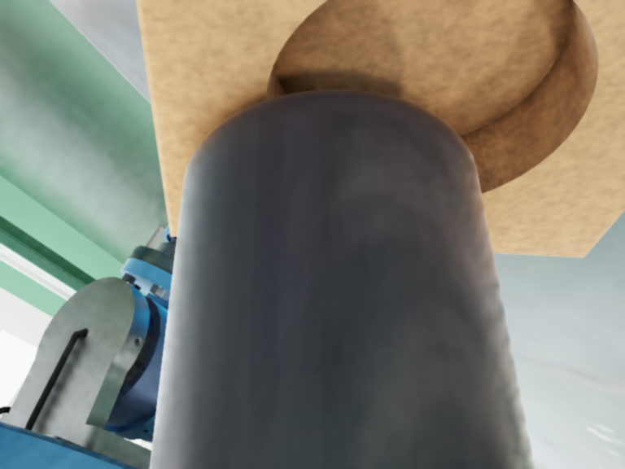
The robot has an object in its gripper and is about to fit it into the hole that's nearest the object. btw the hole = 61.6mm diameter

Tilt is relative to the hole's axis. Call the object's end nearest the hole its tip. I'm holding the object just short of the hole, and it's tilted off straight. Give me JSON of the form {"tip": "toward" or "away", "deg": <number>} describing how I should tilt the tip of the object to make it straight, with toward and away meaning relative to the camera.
{"tip": "away", "deg": 5}

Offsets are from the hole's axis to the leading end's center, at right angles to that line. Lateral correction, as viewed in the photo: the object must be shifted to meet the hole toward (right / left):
Right

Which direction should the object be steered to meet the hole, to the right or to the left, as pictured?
It should be steered to the right.

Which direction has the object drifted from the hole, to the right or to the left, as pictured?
It has drifted to the left.

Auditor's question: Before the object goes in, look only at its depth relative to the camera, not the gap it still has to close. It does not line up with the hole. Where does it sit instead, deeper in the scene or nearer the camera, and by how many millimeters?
Deeper in the scene, 15.0 mm

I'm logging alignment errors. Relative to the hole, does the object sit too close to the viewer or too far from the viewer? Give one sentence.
It sits too far from the viewer.

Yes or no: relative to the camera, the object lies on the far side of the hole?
Yes
